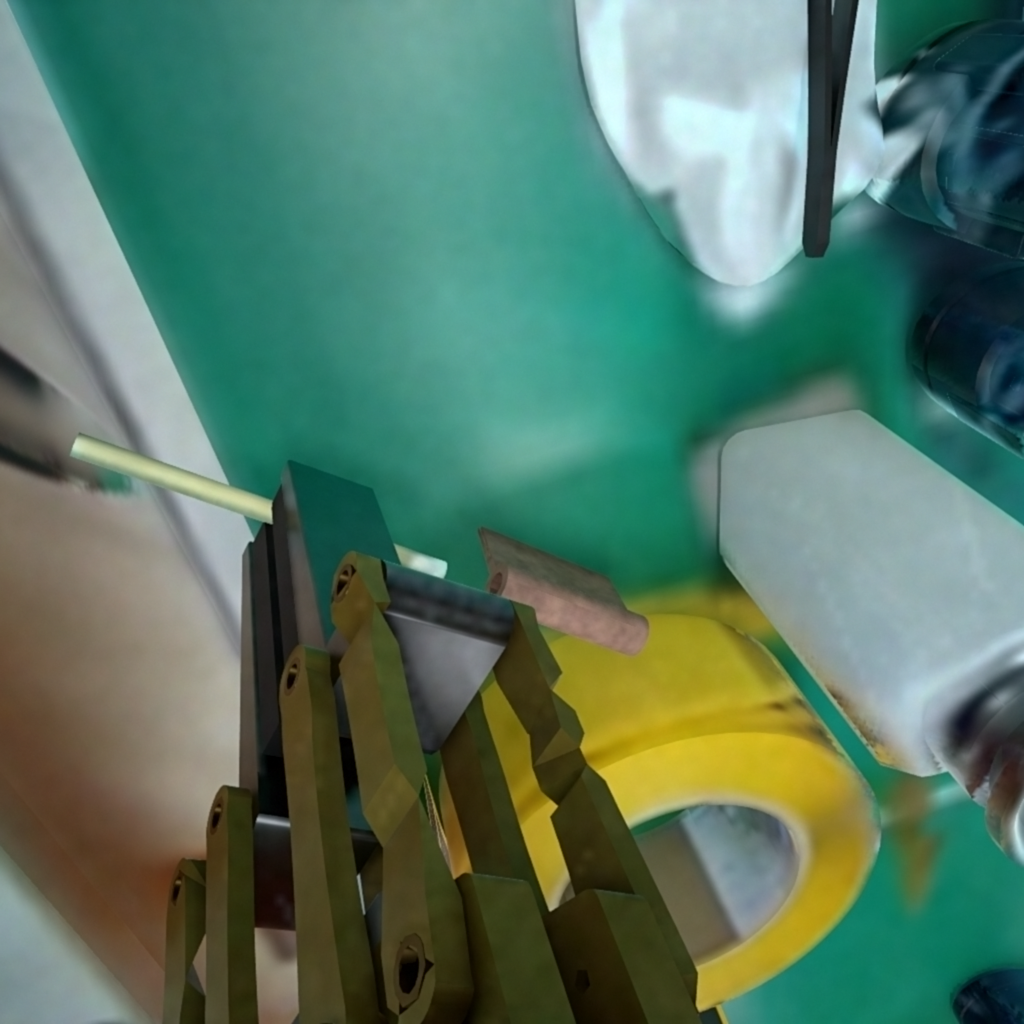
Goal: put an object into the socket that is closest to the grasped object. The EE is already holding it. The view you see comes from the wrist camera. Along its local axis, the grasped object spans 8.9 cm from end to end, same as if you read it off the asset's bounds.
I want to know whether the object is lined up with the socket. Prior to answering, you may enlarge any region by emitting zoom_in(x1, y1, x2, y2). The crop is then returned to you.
zoom_in(340, 470, 520, 650)
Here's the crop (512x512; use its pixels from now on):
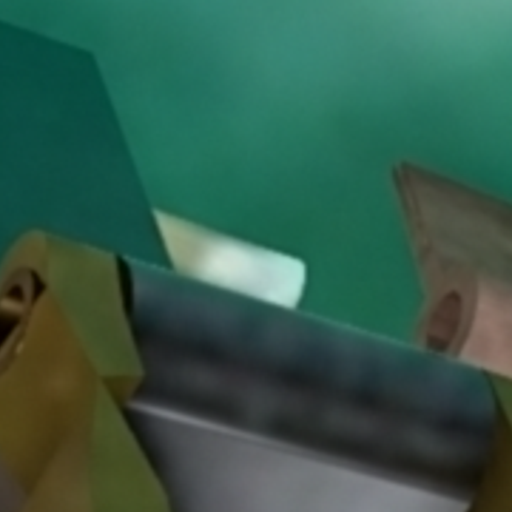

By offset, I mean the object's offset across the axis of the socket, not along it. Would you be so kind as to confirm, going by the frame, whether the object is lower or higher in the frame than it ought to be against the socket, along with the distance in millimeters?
Lower, 2.0 mm

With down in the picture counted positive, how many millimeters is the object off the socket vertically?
2.0 mm

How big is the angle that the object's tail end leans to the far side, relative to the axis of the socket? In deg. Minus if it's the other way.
0

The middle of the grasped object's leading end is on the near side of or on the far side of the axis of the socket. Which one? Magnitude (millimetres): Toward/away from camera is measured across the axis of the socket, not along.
2.6 mm to the far side

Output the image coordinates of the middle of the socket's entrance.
[444, 323]

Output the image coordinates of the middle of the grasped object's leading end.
[290, 289]

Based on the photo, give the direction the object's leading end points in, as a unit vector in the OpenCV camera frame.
[0.85, 0.33, 0.41]

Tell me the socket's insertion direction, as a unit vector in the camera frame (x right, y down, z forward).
[0.84, 0.35, 0.41]

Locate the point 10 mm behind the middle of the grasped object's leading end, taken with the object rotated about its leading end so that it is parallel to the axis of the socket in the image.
[190, 252]

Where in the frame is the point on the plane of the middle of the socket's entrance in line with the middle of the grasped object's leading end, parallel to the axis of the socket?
[425, 339]
